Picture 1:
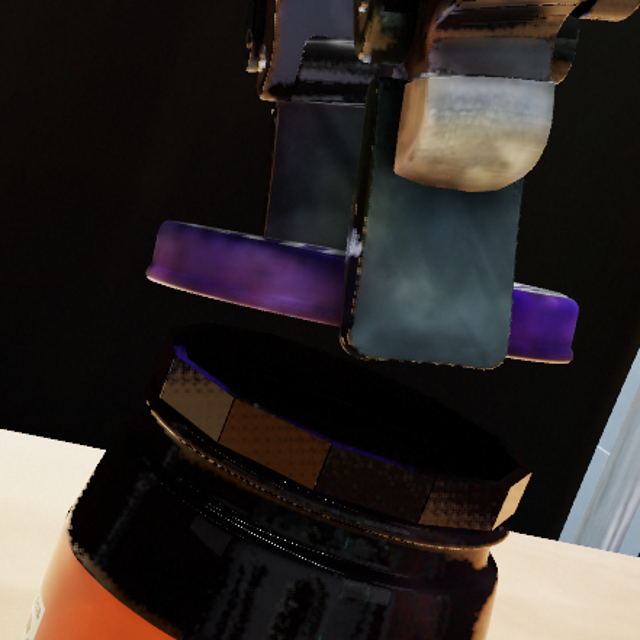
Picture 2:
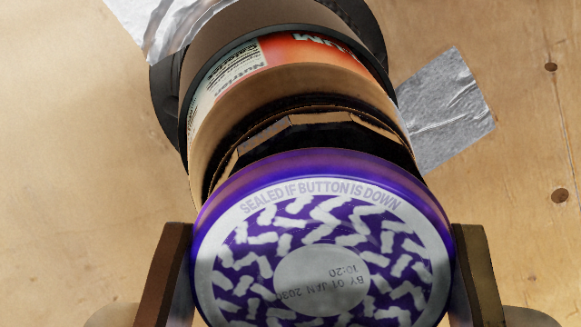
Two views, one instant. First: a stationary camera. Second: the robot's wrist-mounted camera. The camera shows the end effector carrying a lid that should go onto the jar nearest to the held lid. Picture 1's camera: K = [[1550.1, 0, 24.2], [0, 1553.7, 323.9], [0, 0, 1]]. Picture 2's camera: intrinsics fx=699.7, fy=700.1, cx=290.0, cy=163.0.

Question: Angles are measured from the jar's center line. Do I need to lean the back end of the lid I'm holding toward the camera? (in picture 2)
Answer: Yes.
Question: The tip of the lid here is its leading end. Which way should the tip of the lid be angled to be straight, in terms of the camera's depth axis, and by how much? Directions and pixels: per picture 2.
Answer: Away from the camera, 4.5°
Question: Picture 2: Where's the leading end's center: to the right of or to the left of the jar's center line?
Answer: Left
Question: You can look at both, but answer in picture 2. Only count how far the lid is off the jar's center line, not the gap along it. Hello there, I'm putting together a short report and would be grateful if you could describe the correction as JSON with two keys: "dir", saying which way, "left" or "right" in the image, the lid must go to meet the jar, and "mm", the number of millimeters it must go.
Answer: {"dir": "right", "mm": 3.4}
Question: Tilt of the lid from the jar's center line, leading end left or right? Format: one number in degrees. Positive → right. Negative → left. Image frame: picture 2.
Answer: 11.2
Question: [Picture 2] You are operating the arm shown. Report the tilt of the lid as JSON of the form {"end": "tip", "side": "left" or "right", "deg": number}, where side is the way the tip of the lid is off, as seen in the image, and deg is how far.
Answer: {"end": "tip", "side": "right", "deg": 11.2}
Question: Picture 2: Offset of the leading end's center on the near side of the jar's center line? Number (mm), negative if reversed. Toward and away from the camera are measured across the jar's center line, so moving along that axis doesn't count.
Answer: -2.4
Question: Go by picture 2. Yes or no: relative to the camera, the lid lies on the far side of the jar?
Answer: Yes
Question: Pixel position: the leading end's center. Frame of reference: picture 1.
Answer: x=352, y=317
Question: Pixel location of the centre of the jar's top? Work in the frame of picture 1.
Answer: x=346, y=398
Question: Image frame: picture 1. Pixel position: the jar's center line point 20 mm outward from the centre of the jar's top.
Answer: x=393, y=282
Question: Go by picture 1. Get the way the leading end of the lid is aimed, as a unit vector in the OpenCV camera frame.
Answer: [-0.19, 0.98, 0.09]
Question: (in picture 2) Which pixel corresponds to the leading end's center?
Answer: x=321, y=260
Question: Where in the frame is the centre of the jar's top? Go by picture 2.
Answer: x=322, y=225
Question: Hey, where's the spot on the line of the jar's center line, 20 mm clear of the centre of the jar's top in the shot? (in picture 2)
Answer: x=337, y=264
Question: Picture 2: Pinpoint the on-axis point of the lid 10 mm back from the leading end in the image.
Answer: x=321, y=286
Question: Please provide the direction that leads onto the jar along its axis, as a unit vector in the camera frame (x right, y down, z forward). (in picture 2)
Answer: [-0.14, -0.40, 0.91]
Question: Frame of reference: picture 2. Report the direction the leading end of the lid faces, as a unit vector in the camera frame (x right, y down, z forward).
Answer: [0.03, -0.52, 0.85]
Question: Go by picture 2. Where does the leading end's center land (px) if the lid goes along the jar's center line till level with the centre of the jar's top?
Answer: x=313, y=236
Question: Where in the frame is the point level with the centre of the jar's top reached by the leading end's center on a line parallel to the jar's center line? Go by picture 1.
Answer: x=325, y=387
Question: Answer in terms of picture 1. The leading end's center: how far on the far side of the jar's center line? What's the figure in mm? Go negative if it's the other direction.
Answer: 1.6
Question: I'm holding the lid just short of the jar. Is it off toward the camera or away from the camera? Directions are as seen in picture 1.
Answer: It's off away from the camera.
